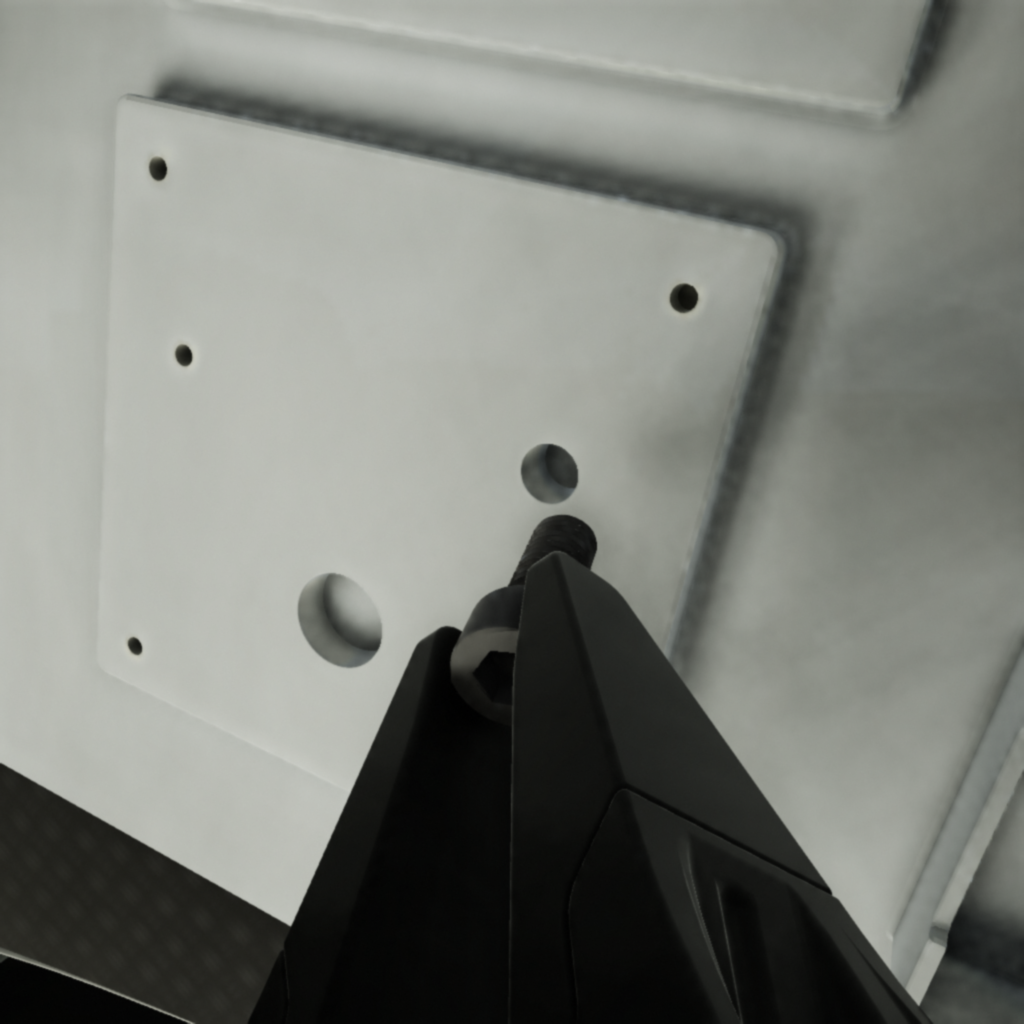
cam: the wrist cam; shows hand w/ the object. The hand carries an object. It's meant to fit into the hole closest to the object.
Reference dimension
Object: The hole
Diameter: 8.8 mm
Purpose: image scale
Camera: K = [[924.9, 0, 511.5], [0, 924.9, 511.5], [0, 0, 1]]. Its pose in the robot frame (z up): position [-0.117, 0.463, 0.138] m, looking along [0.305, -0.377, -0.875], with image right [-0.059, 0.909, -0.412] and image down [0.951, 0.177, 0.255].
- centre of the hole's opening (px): [549, 473]
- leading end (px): [565, 541]
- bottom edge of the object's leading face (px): [566, 569]
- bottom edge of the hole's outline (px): [548, 503]
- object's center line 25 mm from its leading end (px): [516, 661]
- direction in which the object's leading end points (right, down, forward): [0.25, -0.47, 0.84]
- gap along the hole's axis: 18.4 mm
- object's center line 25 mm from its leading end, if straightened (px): [477, 609]
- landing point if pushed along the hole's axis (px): [611, 505]
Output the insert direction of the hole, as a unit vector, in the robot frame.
[0.00, 0.00, -1.00]
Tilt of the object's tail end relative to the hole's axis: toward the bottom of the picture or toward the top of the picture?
down
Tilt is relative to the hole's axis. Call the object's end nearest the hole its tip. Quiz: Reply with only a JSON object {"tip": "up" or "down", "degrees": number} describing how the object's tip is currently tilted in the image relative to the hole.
{"tip": "up", "degrees": 13}
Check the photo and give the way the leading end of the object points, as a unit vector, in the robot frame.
[-0.21, -0.18, -0.96]
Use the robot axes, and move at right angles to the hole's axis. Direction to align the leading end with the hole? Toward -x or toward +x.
-x
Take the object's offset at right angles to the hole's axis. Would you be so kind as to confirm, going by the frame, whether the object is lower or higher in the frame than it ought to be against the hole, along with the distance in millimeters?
Lower, 3.7 mm
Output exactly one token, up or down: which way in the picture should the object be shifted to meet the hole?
up
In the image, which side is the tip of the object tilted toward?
Left
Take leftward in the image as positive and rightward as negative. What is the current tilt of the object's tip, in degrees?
9°
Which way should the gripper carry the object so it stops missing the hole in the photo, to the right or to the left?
It should carry it to the left.
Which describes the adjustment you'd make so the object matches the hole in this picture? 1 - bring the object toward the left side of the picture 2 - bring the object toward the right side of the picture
1
